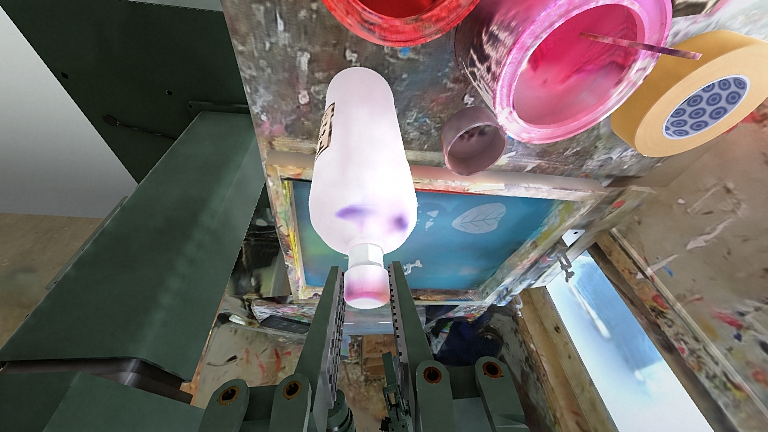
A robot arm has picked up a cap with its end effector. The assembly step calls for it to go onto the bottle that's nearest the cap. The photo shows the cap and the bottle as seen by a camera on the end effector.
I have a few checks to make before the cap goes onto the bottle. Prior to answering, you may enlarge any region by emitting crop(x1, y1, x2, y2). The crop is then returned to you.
crop(310, 240, 410, 340)
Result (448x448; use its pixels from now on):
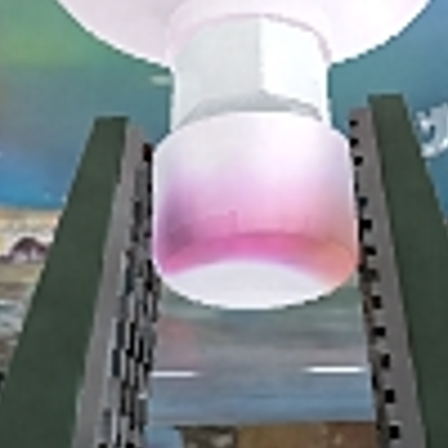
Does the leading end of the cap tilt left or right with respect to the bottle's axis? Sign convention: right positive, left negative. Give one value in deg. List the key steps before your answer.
Leading end at [254, 161]
10 mm back along its center line: [256, 229]
If it were straight, that would be at [255, 229]
The difference has a component of 1.1 px right
At about 7.57 px/mm, that's 1.1 / 7.57 = 0.1 mm
Its back end leans asin(0.1 / 10) = 1° that way, so its leading end points left
=> -1
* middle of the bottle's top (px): [251, 133]
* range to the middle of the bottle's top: 17.0 cm
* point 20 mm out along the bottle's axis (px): [254, 268]
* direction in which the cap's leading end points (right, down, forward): [-0.08, -0.74, 0.66]
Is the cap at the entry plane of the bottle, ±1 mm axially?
no
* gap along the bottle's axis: 5.4 mm
